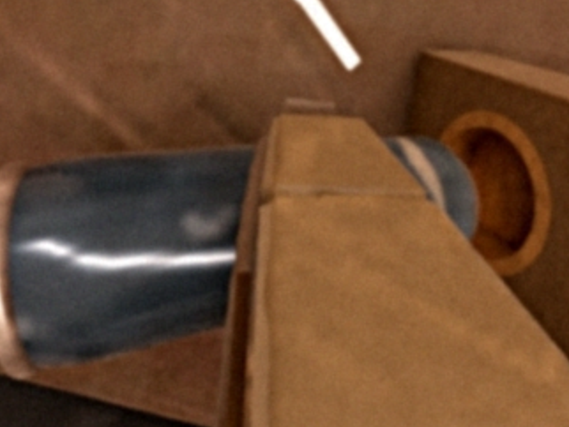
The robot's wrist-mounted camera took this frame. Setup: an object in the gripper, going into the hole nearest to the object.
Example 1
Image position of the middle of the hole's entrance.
(479, 192)
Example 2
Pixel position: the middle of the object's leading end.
(440, 199)
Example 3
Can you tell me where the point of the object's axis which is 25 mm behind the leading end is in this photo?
(389, 207)
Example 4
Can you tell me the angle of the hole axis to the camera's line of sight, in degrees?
50
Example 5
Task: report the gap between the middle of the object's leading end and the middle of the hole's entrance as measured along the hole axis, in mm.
13.9
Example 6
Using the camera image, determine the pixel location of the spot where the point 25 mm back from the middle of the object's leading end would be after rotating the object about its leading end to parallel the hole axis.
(386, 208)
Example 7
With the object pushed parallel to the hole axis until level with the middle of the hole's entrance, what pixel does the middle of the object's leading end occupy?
(468, 194)
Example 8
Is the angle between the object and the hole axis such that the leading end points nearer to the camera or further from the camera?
Further
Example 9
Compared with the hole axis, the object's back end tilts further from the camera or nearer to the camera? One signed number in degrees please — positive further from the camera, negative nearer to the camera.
-6
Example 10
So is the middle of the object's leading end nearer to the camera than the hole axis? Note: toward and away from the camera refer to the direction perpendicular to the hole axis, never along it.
No
